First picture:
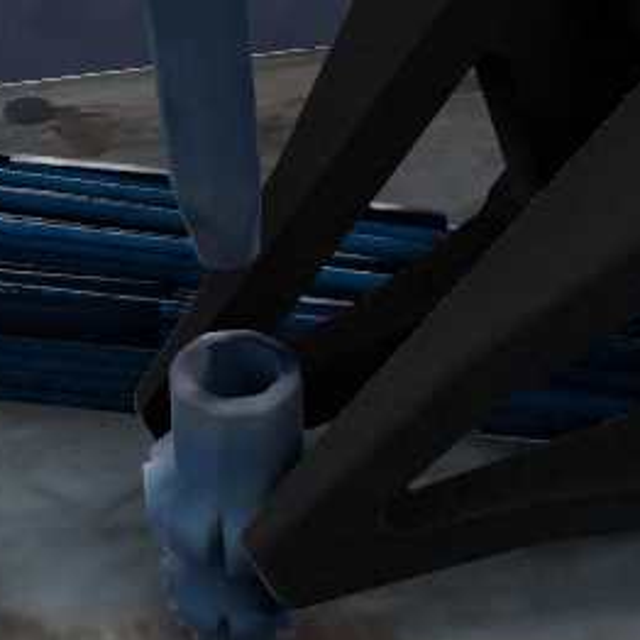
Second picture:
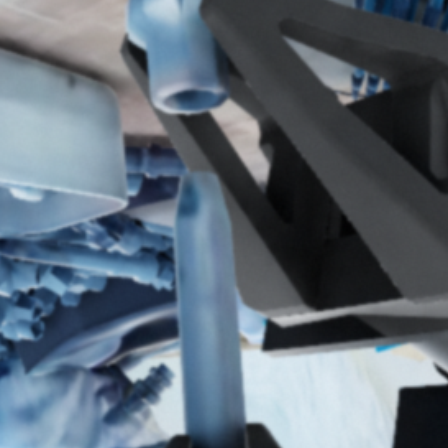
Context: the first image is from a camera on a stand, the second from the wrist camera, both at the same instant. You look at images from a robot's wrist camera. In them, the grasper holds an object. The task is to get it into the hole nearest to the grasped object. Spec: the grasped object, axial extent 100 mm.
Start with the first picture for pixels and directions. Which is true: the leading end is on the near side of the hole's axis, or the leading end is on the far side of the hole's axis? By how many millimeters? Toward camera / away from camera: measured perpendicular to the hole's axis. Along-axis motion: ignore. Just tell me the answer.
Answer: 0.1 mm to the far side
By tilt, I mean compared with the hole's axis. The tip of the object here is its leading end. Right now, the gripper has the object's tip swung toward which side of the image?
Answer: Right
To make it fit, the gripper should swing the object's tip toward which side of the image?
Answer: Left
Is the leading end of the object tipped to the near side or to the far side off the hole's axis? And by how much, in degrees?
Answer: 0°
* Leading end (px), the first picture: (228, 250)
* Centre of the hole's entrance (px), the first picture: (235, 368)
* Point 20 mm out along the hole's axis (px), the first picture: (231, 215)
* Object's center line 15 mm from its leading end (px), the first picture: (214, 123)
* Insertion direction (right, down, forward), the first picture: [-0.05, 0.63, 0.78]
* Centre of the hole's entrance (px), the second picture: (191, 100)
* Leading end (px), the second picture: (198, 177)
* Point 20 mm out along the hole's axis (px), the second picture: (201, 201)
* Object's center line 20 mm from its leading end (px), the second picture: (206, 285)
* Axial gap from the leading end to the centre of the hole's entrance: 15.5 mm
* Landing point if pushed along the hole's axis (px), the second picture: (190, 99)
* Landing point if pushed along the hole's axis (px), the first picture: (231, 368)
